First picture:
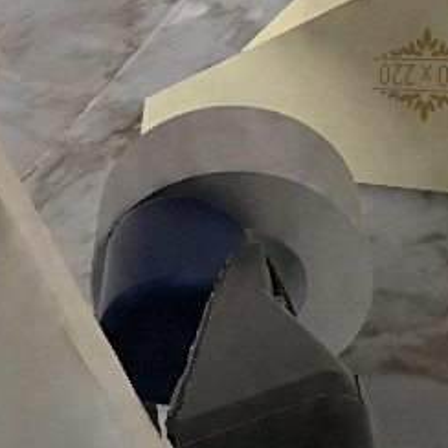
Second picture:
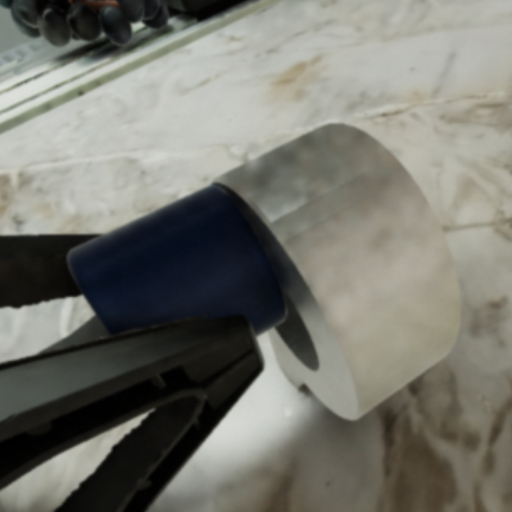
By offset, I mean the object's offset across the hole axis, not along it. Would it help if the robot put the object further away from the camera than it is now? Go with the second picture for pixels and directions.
Yes

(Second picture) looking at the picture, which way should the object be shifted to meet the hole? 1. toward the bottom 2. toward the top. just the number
1

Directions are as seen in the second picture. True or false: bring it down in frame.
True
